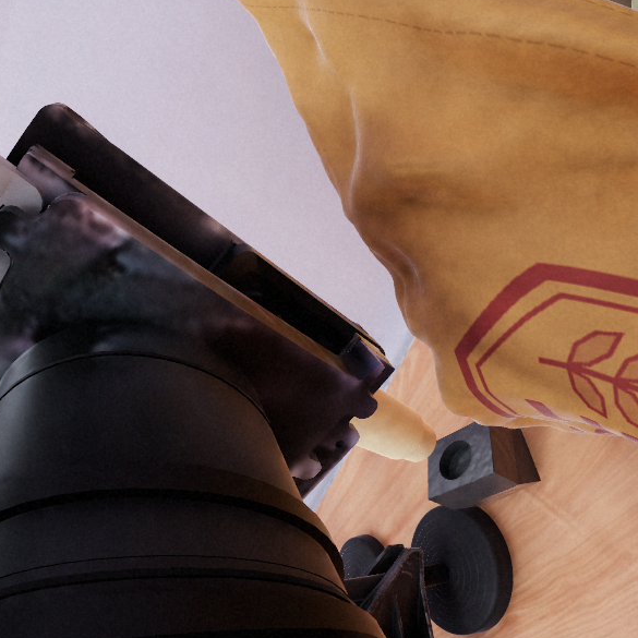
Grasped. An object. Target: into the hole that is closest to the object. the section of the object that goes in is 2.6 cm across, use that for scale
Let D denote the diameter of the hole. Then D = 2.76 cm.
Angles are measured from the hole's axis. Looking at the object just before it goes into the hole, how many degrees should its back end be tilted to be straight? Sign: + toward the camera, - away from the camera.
-17°

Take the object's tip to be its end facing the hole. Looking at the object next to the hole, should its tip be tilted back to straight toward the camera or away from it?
Its tip should be tilted back toward the camera.
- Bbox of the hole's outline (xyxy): [439, 440, 471, 479]

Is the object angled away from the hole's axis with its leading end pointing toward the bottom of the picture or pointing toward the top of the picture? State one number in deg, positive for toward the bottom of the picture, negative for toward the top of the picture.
-1
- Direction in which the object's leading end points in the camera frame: [0.61, 0.45, 0.66]
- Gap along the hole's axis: 31.9 mm
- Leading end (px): (419, 442)
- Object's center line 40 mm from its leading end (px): (381, 424)

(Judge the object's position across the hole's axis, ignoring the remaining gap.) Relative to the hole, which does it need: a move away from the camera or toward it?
toward

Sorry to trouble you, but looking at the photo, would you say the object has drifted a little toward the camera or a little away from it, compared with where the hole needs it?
away
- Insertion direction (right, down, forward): [0.76, 0.51, 0.41]
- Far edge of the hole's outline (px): (442, 453)
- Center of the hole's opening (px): (455, 459)
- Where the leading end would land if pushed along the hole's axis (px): (452, 459)
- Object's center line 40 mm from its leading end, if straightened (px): (370, 416)
